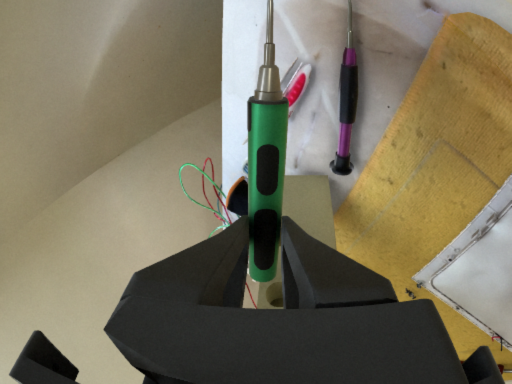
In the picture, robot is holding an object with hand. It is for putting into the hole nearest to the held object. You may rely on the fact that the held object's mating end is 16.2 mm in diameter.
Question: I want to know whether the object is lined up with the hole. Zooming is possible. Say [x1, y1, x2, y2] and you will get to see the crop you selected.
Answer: [170, 180, 340, 350]
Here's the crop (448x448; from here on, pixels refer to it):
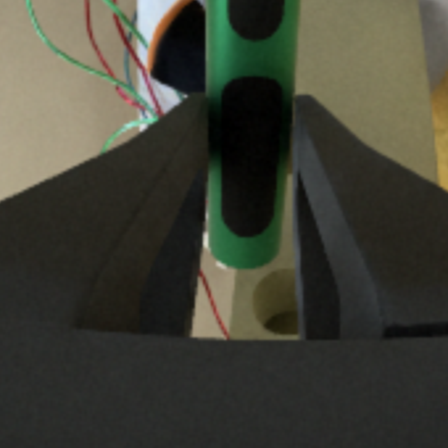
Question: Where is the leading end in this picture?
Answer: (244, 243)
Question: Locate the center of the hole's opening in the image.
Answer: (288, 301)
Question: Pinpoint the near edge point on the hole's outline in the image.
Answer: (293, 335)
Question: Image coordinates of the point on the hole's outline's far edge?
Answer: (283, 268)
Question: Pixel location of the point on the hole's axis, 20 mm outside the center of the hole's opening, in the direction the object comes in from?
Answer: (286, 269)
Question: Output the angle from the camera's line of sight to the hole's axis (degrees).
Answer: 22°
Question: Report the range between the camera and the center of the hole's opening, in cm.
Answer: 17.9 cm
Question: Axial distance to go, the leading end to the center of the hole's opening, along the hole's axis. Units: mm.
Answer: 29.7 mm
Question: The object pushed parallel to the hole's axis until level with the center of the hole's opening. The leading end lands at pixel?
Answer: (253, 295)
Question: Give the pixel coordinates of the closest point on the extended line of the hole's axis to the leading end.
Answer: (284, 250)
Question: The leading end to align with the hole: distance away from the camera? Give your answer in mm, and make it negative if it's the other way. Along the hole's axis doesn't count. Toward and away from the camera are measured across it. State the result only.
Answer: -2.9
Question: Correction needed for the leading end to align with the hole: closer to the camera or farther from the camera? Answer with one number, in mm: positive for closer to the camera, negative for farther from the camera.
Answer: +2.9
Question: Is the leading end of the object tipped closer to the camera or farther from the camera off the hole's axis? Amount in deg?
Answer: closer, 14°
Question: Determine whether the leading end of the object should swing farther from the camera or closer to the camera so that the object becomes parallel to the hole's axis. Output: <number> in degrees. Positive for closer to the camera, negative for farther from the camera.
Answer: -14
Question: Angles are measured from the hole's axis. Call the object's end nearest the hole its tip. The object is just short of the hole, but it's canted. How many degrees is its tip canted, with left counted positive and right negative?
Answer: +7°
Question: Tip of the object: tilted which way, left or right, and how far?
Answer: 7° to the left
